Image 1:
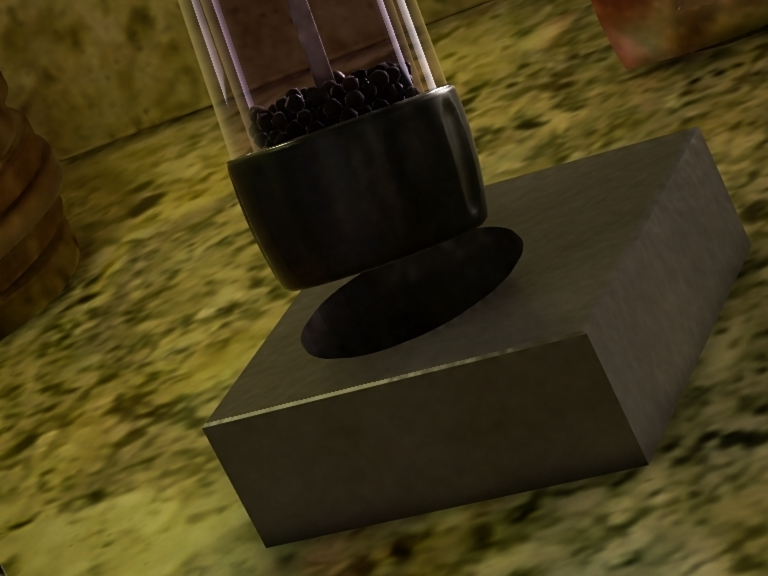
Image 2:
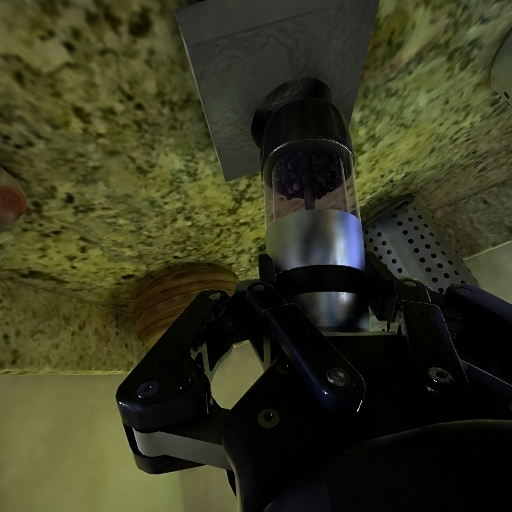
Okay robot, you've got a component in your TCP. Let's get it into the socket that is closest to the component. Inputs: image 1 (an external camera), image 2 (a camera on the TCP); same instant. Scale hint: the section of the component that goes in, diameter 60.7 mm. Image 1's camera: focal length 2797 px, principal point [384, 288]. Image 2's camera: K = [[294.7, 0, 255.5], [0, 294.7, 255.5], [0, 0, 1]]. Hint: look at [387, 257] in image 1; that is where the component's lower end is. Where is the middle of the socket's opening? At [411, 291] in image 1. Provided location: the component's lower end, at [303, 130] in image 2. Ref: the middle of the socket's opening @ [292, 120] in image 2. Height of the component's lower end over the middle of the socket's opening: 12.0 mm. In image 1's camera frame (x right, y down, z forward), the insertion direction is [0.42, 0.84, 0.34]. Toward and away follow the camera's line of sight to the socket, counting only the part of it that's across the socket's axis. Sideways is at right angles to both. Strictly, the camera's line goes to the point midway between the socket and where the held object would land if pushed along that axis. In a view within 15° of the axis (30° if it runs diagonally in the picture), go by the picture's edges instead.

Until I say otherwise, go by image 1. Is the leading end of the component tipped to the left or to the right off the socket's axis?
left
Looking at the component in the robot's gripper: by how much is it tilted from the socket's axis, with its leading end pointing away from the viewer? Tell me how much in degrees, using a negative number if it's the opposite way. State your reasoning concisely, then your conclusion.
If it were straight, the component would be seen about 71° from end-on
It's seen about 86° from end-on
Its tail end leans 86 - 71 = 15° away from the viewer, so its leading end points toward the viewer
Final answer: -15
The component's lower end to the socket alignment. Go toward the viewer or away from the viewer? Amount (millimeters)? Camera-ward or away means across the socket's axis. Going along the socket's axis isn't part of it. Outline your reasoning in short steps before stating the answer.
Image 1: leading end at [387, 257], socket at [411, 291]
Image 2: leading end at [303, 130], socket at [292, 120]
Let g be the gap along the axis, d the offset away from image 1's camera, and s the offset to the right in image 1
s ≈ -1.7 mm
In image 1 it looks 10.2 mm out along the axis: 0.94 g + 0.35 d = 10.2
In image 2 it looks 3.3 mm across the axis (right is positive): -0.99 d - 0.14 s = 3.3
Solving: g = 12.0 mm, d = -3.1 mm
Final answer: away, 3.1 mm
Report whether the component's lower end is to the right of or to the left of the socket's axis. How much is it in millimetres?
left, 1.7 mm
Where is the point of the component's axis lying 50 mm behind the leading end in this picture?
[320, 68]
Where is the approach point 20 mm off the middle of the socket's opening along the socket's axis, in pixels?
[377, 224]
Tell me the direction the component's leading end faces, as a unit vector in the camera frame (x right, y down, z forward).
[0.33, 0.94, 0.07]
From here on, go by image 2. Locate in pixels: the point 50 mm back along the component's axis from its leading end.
[308, 190]
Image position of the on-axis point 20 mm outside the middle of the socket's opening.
[302, 140]
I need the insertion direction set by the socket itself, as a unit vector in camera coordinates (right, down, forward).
[-0.29, -0.86, 0.42]
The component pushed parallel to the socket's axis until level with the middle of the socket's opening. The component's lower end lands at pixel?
[297, 119]
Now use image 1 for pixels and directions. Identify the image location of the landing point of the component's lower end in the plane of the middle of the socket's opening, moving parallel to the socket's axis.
[407, 298]
